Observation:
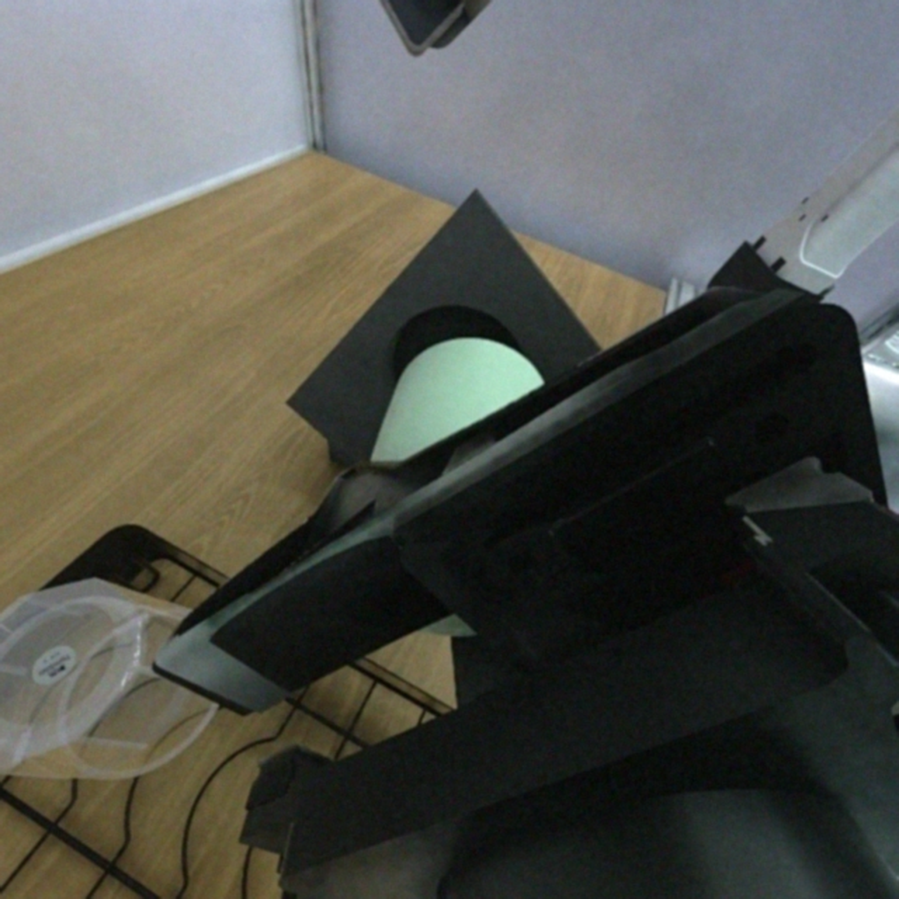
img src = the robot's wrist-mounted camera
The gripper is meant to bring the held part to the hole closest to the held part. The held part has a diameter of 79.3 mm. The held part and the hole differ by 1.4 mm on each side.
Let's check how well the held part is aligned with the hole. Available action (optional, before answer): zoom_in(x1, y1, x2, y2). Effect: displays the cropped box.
zoom_in(300, 220, 600, 520)
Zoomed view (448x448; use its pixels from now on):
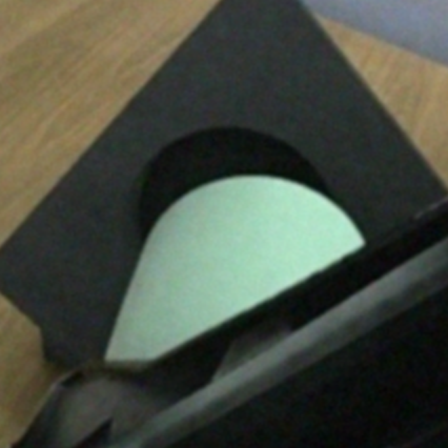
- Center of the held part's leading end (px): (253, 286)
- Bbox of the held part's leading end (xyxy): [142, 175, 371, 373]
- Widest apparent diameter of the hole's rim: 219 px
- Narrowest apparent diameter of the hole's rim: 212 px
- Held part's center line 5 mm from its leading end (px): (251, 294)
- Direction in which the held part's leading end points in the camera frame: [0.14, -0.61, 0.78]
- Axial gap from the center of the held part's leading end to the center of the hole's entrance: 22 mm
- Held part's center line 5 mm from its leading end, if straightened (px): (252, 291)
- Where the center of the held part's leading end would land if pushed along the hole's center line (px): (257, 264)
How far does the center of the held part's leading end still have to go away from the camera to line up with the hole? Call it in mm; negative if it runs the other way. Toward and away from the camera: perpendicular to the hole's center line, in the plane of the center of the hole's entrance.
-5
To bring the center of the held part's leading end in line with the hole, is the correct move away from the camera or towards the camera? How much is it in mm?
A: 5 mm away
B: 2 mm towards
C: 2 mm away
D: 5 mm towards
D
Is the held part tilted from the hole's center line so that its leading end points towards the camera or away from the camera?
Towards
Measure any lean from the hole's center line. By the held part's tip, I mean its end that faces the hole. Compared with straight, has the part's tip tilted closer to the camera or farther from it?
Closer to the camera.
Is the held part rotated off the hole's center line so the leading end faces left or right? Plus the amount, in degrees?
0.0 degrees
